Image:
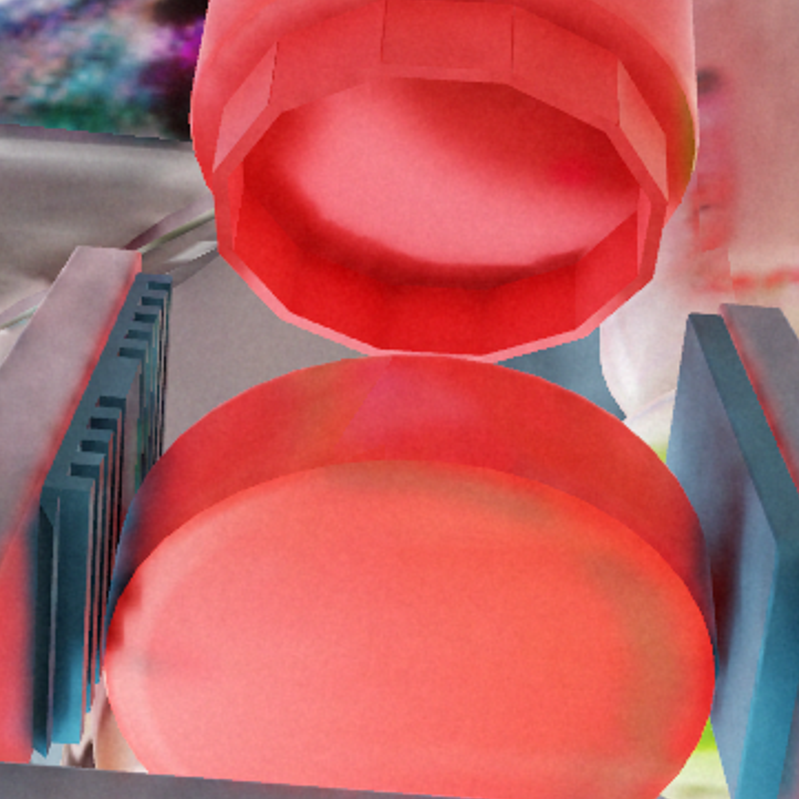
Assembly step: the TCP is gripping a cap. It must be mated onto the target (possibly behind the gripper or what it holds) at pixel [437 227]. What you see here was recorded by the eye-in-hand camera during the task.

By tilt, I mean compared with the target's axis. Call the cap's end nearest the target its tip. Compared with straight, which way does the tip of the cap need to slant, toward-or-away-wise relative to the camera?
Toward the camera

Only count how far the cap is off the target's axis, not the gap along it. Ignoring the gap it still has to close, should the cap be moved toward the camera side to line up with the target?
Yes
